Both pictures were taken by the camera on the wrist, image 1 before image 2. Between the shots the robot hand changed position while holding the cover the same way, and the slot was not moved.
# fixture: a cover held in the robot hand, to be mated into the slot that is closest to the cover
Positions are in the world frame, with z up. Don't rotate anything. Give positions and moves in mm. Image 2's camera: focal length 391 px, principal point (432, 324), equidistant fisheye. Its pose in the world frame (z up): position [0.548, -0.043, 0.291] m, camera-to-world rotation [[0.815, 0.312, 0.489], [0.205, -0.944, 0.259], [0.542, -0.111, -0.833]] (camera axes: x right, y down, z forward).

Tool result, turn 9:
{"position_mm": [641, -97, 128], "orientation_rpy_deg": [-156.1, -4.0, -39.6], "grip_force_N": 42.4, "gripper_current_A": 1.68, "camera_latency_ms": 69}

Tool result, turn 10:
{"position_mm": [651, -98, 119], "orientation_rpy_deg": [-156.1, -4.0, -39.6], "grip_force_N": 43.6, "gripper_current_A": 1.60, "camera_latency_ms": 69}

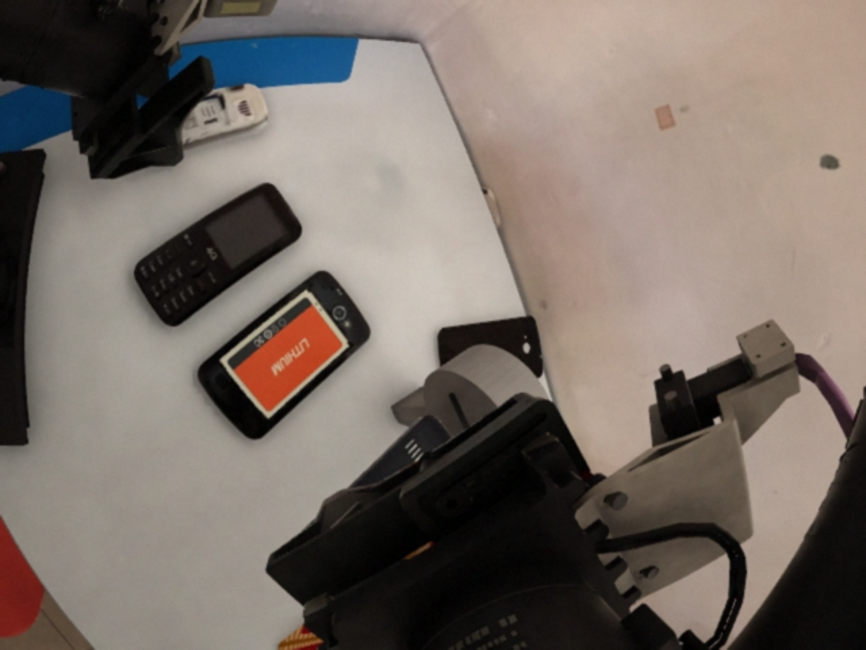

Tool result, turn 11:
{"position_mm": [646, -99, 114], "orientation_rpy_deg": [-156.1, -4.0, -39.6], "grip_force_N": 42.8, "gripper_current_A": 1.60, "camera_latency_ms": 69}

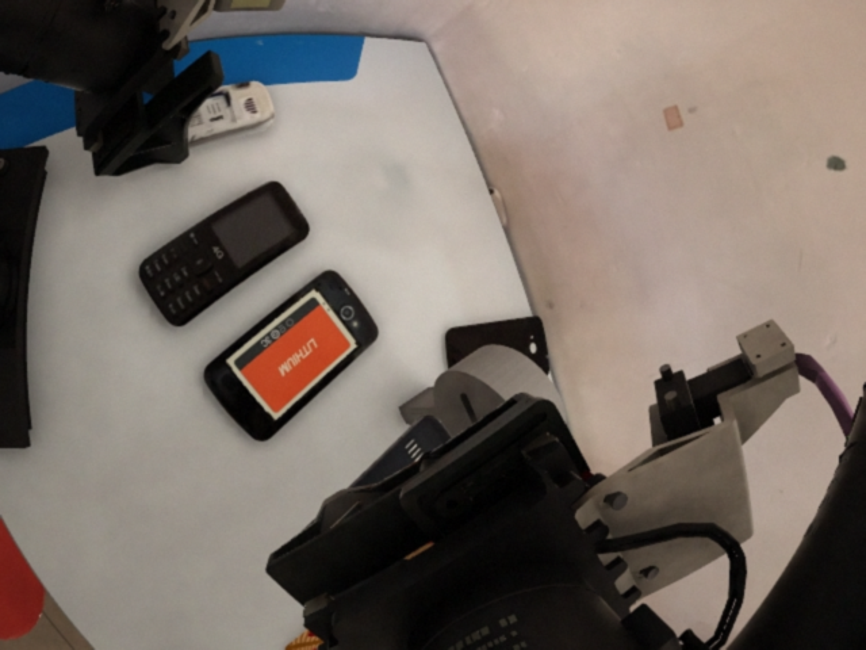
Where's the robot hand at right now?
[646, -99, 114]
